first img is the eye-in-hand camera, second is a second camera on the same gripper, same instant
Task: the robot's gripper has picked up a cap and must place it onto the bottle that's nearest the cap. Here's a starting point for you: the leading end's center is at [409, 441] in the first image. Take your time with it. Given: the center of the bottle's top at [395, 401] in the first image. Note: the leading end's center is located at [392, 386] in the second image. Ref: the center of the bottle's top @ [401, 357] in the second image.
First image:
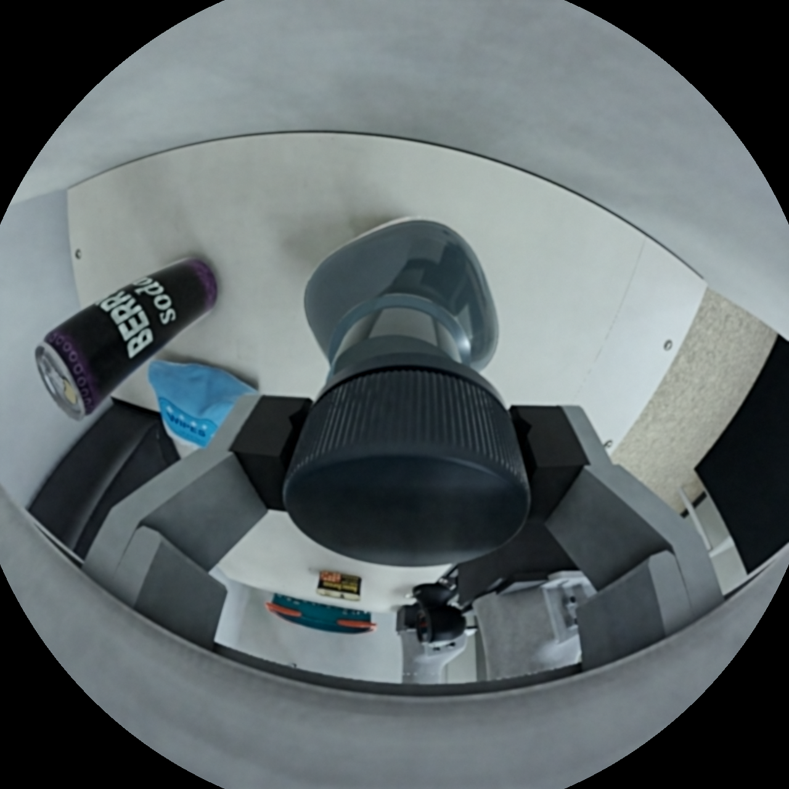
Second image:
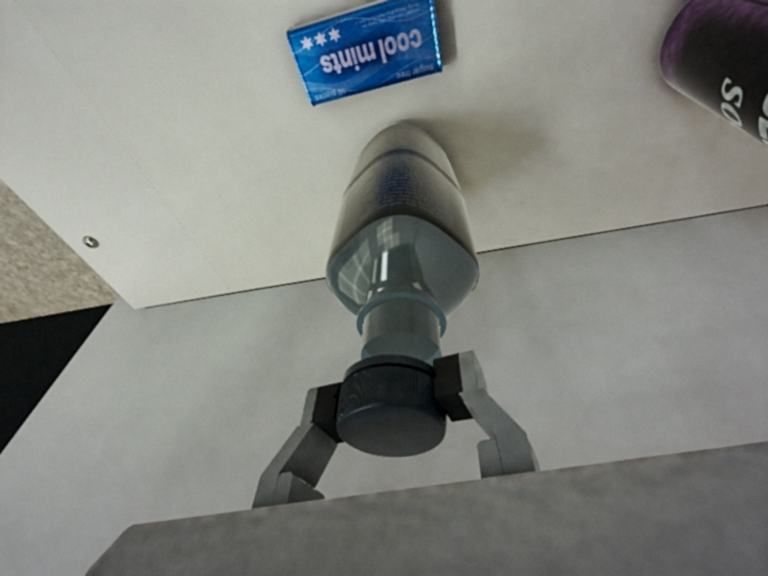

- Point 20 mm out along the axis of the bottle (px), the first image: [388, 471]
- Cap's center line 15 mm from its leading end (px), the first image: [406, 509]
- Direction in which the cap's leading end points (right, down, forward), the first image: [0.06, -0.62, 0.78]
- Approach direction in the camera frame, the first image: [0.06, -0.59, 0.81]
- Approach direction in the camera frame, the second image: [0.03, -0.70, 0.72]
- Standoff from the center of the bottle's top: 12 mm
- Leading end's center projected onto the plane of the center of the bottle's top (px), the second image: [393, 359]
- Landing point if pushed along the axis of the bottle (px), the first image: [410, 402]
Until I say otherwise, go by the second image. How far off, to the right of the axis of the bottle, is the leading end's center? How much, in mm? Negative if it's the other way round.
-3
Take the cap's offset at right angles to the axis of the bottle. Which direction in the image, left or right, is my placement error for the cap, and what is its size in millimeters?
Left, 3 mm
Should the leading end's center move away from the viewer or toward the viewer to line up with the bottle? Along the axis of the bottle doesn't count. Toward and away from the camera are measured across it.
Toward
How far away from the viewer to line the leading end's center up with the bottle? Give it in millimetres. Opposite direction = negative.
-1
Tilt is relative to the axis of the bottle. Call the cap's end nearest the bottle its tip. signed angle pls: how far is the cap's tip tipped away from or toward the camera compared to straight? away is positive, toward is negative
+2°
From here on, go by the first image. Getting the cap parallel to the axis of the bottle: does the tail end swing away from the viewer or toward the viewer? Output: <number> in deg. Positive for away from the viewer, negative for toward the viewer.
-2
